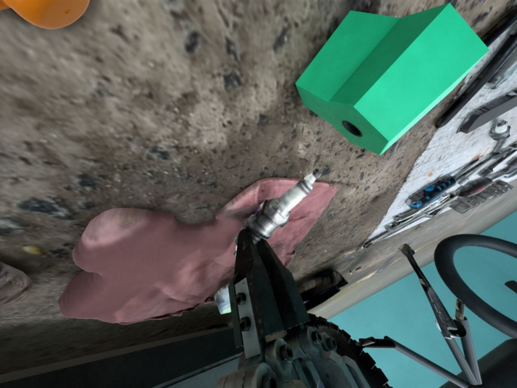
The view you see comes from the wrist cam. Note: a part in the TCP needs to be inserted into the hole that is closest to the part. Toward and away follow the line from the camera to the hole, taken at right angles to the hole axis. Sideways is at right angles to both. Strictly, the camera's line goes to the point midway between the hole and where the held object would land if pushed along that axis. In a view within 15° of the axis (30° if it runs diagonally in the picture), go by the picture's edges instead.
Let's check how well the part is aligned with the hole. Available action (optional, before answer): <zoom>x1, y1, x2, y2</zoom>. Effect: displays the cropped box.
<zoom>260, 70, 400, 210</zoom>
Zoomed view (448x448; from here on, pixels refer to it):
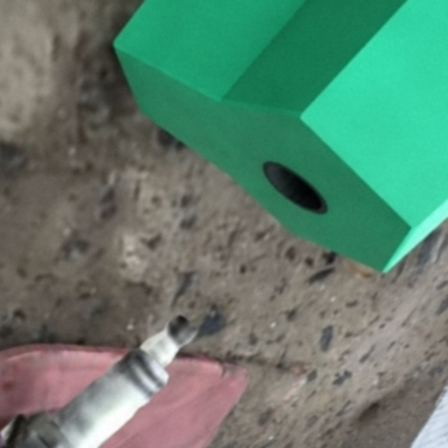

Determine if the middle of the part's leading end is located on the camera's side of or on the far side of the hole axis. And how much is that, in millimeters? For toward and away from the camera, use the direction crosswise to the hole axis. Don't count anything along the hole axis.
6.2 mm to the camera's side

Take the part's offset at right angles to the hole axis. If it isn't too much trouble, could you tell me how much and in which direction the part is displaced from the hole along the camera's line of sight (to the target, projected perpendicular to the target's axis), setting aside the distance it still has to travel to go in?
6.2 mm toward the camera

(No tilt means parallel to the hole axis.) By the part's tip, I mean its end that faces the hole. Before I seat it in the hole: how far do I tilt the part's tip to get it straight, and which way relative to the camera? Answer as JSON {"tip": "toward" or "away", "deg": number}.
{"tip": "toward", "deg": 11}

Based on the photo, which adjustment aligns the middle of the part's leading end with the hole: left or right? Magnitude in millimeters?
3.9 mm left

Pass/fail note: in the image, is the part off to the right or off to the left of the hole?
Off to the right

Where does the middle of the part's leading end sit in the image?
(187, 323)

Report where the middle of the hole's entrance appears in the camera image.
(294, 188)

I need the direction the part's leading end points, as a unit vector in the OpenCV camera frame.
[0.69, -0.71, -0.12]

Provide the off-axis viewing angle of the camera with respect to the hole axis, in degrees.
72

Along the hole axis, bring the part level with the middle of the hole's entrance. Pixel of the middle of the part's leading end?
(318, 191)
